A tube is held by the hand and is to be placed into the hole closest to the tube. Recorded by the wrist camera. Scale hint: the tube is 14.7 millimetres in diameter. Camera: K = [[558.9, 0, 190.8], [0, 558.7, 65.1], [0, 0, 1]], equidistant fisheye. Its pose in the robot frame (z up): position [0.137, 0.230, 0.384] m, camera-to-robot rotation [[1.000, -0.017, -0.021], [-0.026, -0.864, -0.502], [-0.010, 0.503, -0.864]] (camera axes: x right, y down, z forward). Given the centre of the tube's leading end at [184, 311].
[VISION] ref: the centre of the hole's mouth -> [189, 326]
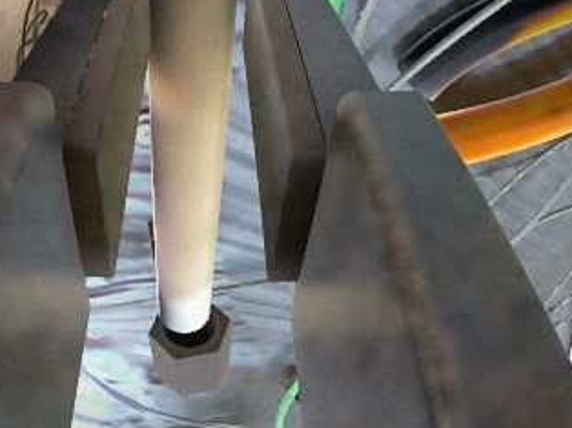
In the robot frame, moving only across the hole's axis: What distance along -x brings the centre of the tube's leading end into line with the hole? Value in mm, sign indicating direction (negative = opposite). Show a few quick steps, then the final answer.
Move right ≈ 1.2 mm, along [1.00, 0.02, -0.09]
Move farther from the camera ≈ 2.1 mm, along [-0.09, 0.00, -1.00]
x: 1.2 × 1.0 + 2.1 × -0.09 = 1.0 mm
Answer: -1.0
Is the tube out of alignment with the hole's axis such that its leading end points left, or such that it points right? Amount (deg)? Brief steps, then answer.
Leading end at [184, 311]
50 mm back along its center line: [186, 204]
If it were straight, that would be at [172, 187]
The difference has a component of 12.6 px right
At about 4.43 px/mm, that's 12.6 / 4.43 = 2.8 mm
Its rear end leans asin(2.8 / 50) = 3° that way, so its leading end points left
Answer: Left, 3°
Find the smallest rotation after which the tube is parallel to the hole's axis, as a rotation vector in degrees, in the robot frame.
[-6, 0, 4]
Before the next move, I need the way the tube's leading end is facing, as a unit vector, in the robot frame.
[-0.05, -0.99, -0.10]
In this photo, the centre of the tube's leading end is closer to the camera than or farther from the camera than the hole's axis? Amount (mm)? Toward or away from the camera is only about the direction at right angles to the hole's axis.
Closer, 2.1 mm
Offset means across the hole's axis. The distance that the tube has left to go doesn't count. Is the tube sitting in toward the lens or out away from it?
in
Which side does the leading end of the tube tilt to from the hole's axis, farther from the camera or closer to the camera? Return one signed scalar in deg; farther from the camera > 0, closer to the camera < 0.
6
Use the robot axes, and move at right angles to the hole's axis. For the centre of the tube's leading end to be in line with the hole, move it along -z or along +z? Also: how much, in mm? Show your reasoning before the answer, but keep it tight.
Move right ≈ 1.2 mm, along [1.00, 0.02, -0.09]
Move farther from the camera ≈ 2.1 mm, along [-0.09, 0.00, -1.00]
z: 1.2 × -0.09 + 2.1 × -1.0 = -2.2 mm
Answer: -z, 2.2 mm
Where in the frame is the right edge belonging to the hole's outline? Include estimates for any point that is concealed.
[215, 323]
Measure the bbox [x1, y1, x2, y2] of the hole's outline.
[164, 306, 215, 347]
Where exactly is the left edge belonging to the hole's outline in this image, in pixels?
[163, 328]
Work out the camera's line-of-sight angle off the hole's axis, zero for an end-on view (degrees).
33°
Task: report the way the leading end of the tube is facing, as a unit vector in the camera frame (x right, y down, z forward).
[-0.02, 0.81, 0.59]
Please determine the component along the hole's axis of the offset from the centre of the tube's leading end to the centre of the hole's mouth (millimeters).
11.4 mm
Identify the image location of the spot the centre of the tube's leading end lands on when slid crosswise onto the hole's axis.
[187, 305]
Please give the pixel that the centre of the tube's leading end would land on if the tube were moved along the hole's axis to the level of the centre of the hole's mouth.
[186, 332]
